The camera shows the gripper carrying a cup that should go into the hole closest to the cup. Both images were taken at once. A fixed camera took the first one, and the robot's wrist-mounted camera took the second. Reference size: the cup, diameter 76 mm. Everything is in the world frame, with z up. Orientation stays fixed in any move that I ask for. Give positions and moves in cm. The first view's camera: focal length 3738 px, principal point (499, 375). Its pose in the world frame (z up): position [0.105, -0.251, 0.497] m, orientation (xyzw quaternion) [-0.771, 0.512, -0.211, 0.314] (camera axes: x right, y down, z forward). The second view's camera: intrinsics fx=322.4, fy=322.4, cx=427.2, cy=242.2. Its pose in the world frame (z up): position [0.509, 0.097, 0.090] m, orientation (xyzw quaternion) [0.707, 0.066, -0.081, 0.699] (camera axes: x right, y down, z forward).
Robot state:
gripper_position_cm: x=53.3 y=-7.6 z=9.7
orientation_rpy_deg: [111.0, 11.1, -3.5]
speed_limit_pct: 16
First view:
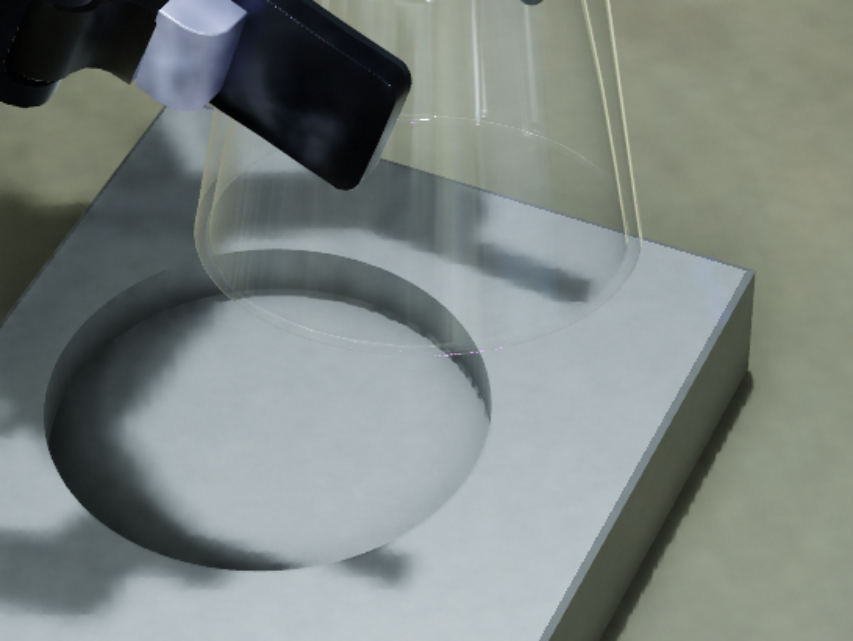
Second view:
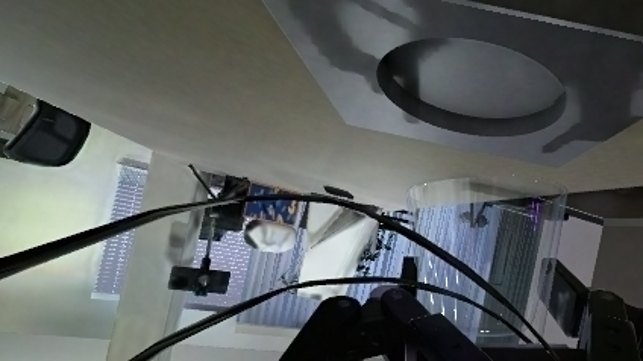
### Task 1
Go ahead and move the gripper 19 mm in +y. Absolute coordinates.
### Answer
x=53.3 y=-5.7 z=9.7
